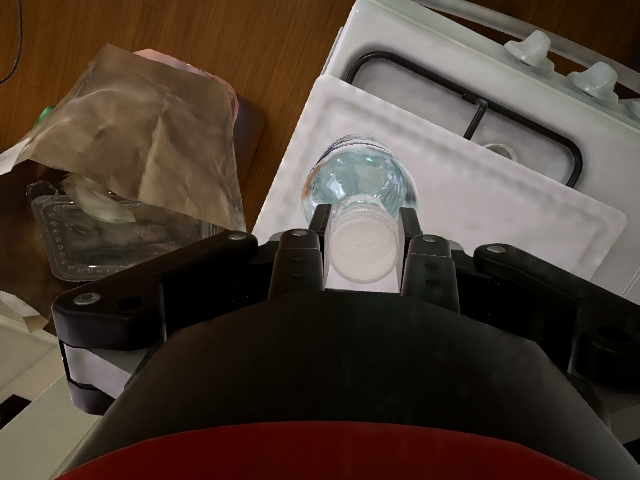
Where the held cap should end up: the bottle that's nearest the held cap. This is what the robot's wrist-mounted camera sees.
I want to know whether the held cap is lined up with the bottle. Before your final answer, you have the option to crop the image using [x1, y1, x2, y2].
[320, 160, 430, 270]
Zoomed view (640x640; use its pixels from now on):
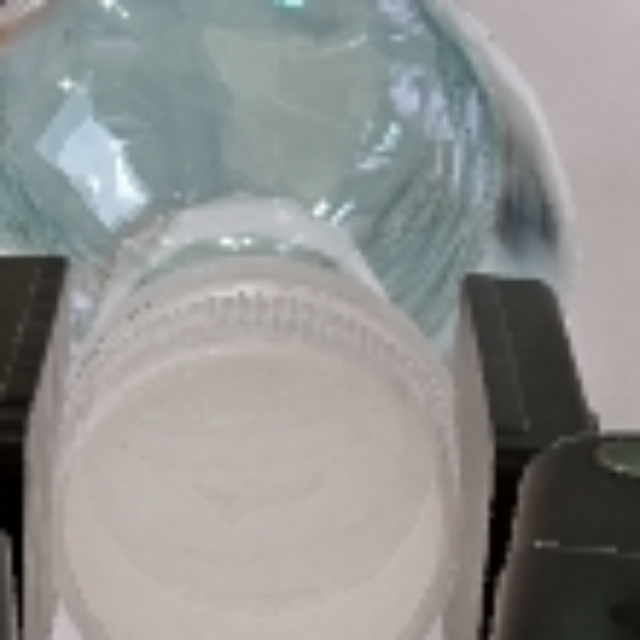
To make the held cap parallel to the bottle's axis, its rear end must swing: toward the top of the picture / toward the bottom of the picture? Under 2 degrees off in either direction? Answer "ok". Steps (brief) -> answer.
Leading end at [255, 455]
10 mm back along its center line: [252, 510]
If it were straight, that would be at [261, 495]
The difference has a component of 15.7 px toward the bottom of the picture
At about 14.84 px/mm, that's 15.7 / 14.84 = 1.1 mm
Its rear end leans asin(1.1 / 10) = 6° that way, so its leading end points toward the top of the picture
Final answer: up
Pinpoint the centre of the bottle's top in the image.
[245, 397]
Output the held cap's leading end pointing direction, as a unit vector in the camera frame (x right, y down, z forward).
[0.11, -0.36, 0.93]
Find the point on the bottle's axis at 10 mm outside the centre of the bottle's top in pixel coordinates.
[250, 431]
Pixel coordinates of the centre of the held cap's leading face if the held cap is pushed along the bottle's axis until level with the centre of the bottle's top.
[248, 398]
